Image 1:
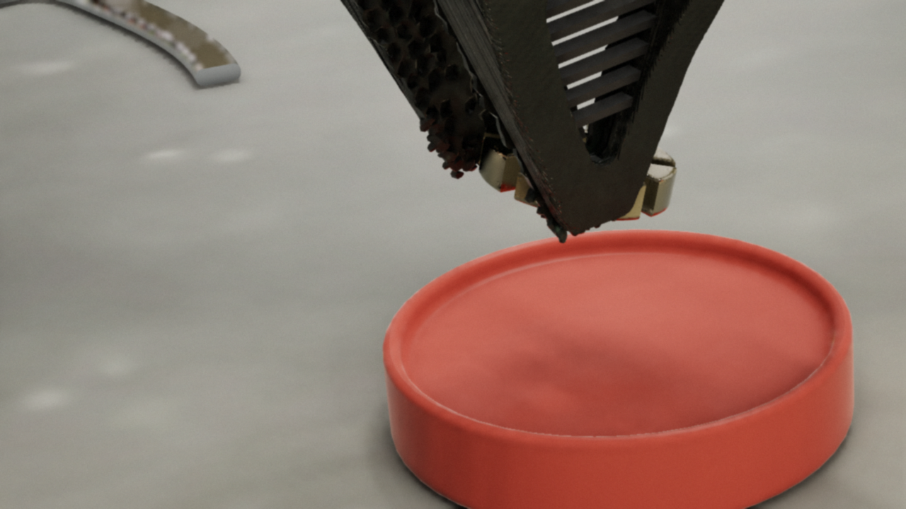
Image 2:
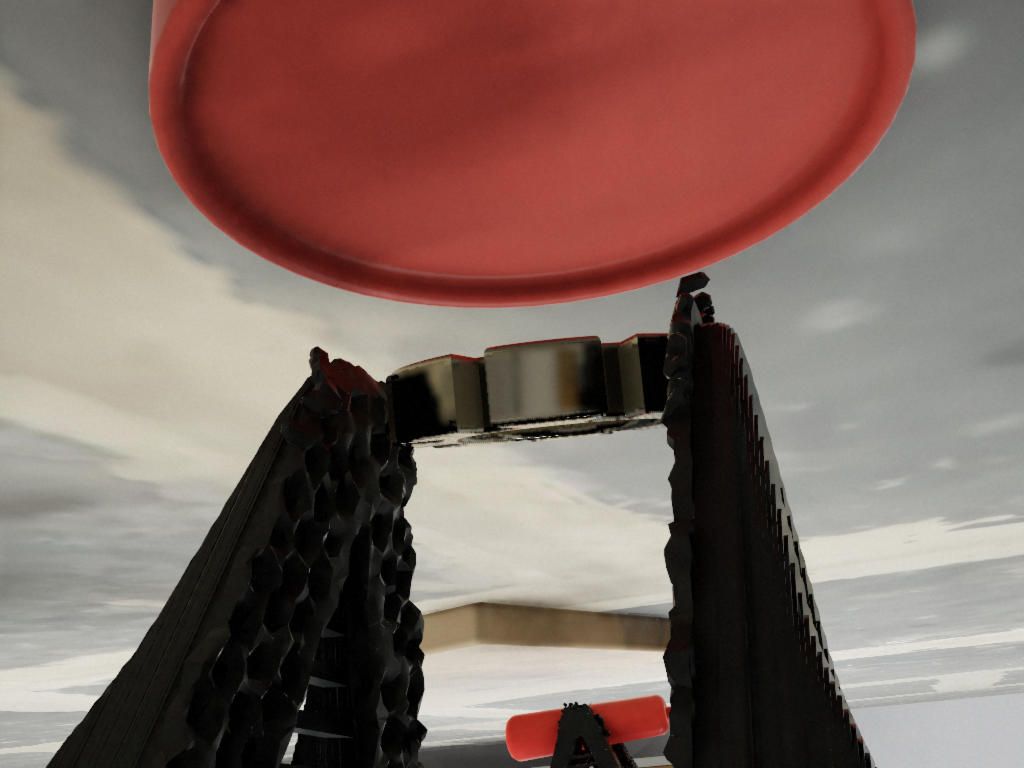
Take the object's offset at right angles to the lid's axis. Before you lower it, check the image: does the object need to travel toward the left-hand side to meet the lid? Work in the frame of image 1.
No
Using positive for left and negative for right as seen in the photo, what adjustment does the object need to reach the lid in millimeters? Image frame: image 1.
-6 mm
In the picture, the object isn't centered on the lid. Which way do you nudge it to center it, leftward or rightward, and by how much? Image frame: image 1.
Rightward, 6 mm
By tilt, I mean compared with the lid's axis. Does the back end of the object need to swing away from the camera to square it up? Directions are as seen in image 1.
No
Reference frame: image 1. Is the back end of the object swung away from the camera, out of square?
Yes
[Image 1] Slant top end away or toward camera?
toward
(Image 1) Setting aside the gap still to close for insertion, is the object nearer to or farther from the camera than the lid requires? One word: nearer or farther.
nearer
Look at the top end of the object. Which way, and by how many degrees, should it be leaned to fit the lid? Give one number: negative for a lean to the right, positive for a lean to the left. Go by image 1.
+14°
